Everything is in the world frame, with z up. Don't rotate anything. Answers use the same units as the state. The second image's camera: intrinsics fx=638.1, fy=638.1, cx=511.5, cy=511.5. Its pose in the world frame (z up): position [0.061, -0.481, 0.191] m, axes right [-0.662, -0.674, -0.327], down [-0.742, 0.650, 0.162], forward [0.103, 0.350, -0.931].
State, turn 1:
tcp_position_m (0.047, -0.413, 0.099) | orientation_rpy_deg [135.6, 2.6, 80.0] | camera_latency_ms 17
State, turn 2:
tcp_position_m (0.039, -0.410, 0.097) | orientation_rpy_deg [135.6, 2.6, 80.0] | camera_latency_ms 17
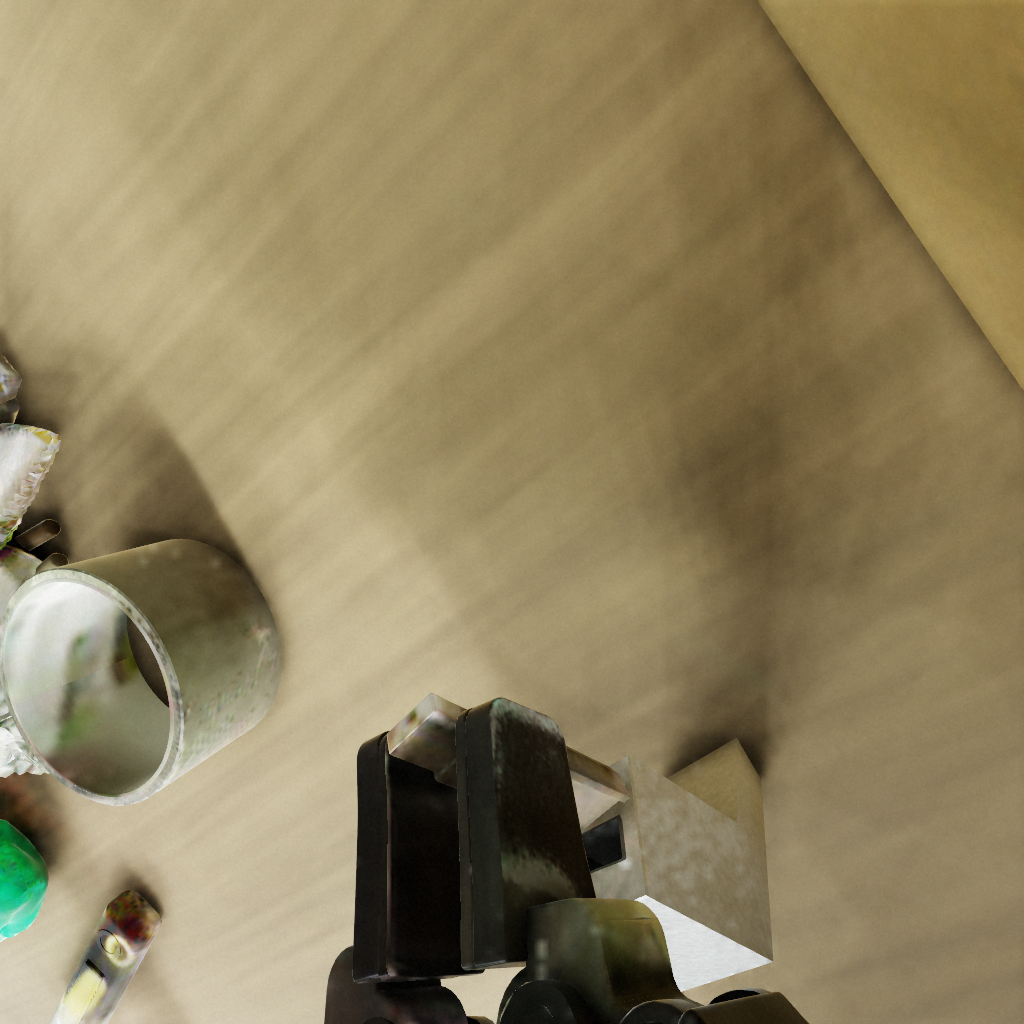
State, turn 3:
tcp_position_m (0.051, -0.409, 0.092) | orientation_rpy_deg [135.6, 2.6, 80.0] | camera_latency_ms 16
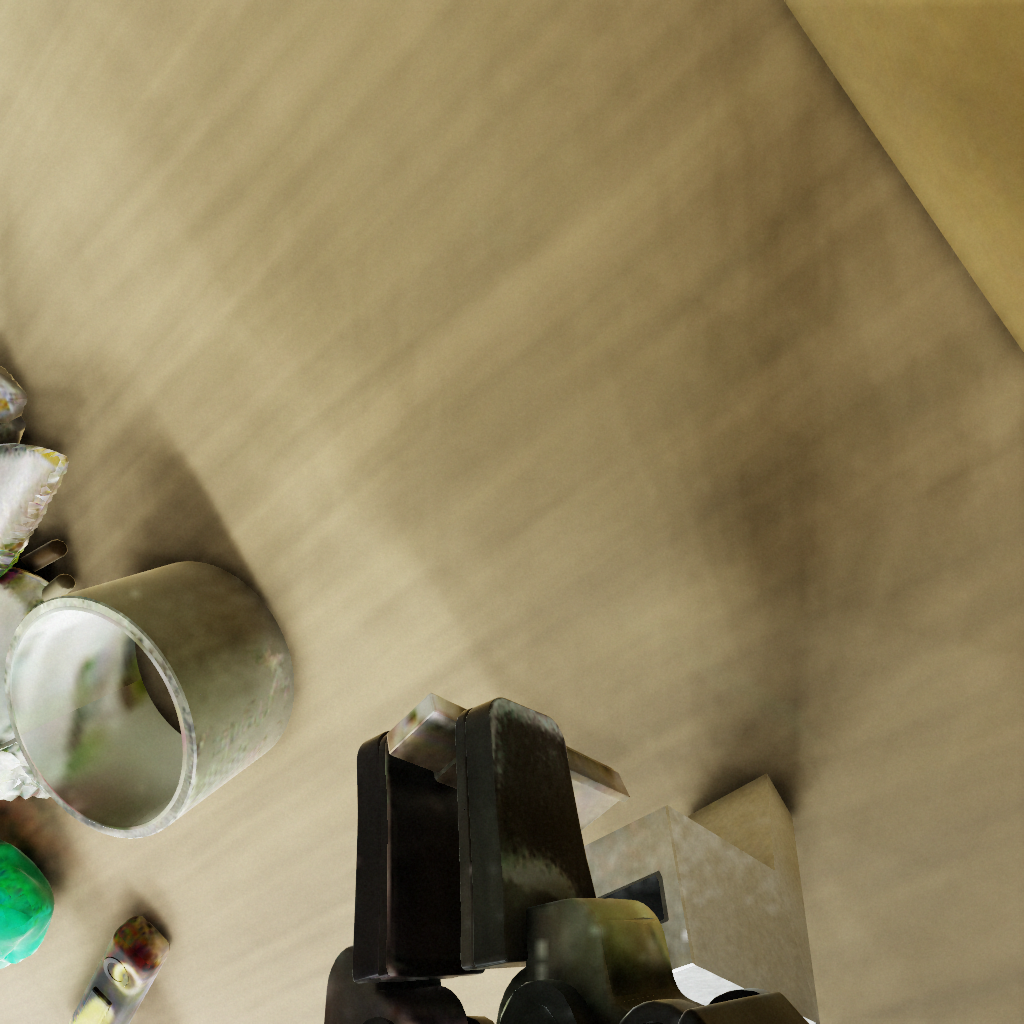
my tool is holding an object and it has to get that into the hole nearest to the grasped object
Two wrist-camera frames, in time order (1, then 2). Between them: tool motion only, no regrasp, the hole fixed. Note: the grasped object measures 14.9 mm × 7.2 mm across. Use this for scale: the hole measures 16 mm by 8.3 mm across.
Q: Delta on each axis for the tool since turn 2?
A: (0.012, 0.001, -0.005)

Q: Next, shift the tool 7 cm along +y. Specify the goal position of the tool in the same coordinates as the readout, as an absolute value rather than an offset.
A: (0.051, -0.339, 0.092)
